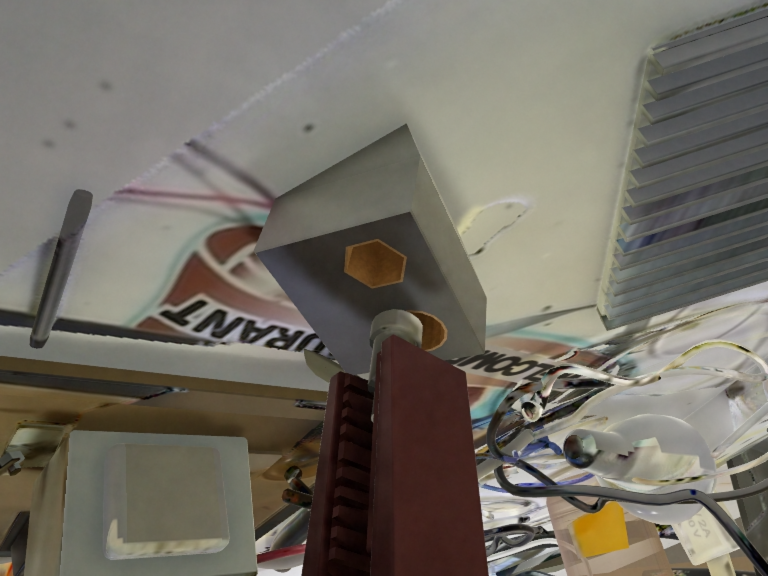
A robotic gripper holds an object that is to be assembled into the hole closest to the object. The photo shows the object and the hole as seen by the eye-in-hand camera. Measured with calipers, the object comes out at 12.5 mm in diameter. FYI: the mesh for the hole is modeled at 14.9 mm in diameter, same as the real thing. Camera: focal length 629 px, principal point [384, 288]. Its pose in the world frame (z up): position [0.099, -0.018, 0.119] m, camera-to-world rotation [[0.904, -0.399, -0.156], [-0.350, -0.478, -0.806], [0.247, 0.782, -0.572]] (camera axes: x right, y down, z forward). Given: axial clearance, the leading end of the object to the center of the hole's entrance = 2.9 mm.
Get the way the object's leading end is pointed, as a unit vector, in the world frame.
[0.26, -0.26, -0.93]

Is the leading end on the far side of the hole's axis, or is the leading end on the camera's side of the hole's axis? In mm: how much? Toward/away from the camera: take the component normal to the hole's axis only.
camera's side, 5.5 mm

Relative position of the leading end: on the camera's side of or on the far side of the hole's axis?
camera's side

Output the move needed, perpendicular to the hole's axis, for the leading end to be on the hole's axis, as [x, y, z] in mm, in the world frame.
[1.6, -6.7, 2.4]

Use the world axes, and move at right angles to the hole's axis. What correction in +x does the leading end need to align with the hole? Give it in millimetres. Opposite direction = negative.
+1.6

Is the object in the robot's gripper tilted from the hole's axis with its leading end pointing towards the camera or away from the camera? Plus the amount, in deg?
away, 1°

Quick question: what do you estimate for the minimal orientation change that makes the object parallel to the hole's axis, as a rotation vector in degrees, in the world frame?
[0, -2, 1]

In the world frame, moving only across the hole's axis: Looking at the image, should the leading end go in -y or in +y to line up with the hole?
-y
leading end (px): [397, 323]
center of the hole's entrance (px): [415, 332]
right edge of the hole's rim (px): [444, 336]
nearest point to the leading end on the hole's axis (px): [414, 340]
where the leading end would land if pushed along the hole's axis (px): [398, 315]
